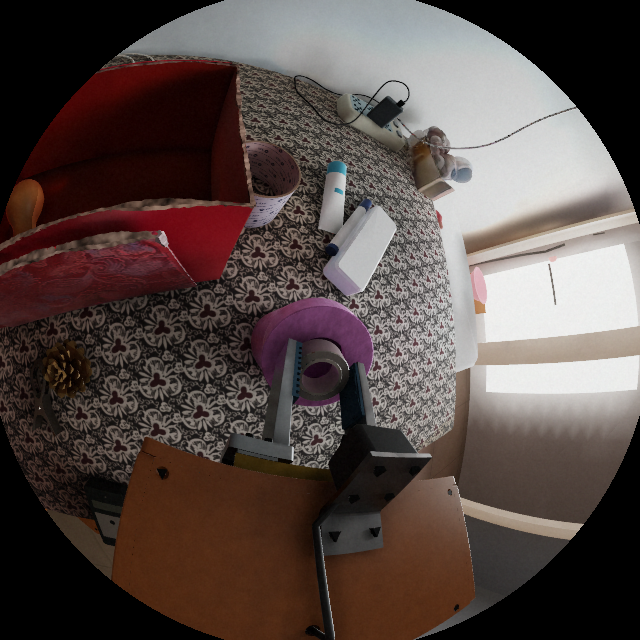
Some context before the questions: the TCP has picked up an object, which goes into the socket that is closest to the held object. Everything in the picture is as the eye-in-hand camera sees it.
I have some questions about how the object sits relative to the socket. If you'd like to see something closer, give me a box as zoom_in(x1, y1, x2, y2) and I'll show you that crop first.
zoom_in(260, 320, 360, 420)
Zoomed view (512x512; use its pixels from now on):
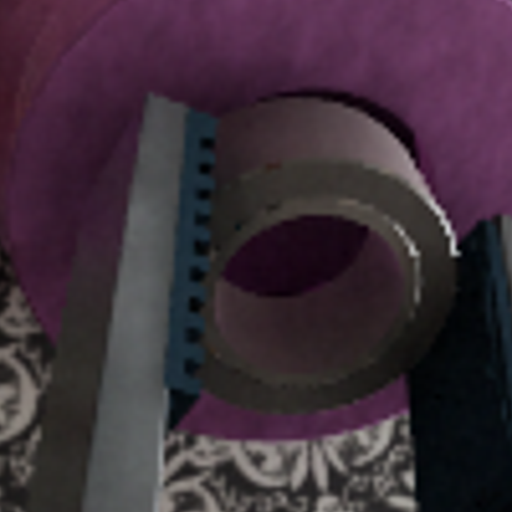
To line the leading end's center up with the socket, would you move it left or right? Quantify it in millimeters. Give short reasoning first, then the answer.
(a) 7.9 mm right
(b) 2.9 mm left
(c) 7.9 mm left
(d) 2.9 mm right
Leading end at [286, 225], socket at [304, 216]
Gap along the axis ≈ 4.6 mm
Pushed straight in, it lands at [281, 209]
Its miss has a component of 20.0 px left
Scale that way ≈ 6.93 px/mm
Offset = 20.0 / 6.93 = 2.9 mm
Final answer: d
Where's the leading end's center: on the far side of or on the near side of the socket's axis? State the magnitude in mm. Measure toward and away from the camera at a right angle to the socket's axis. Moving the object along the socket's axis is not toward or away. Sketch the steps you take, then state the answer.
Leading end at [286, 225], socket at [304, 216]
Gap along the axis ≈ 4.6 mm
Pushed straight in, it lands at [281, 209]
Its miss has a component of 14.3 px to the near side
Scale that way ≈ 5.95 px/mm
Offset = 14.3 / 5.95 = 2.4 mm
Final answer: 2.4 mm to the near side
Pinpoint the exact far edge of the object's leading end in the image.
[323, 331]
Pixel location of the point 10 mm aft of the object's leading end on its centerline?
[298, 261]
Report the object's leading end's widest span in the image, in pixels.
280
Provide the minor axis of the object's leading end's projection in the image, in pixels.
238
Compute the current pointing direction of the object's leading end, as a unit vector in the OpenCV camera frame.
[-0.18, -0.32, 0.93]
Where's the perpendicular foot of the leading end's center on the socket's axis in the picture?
[310, 232]
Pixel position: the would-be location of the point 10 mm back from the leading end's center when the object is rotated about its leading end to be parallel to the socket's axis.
[298, 261]
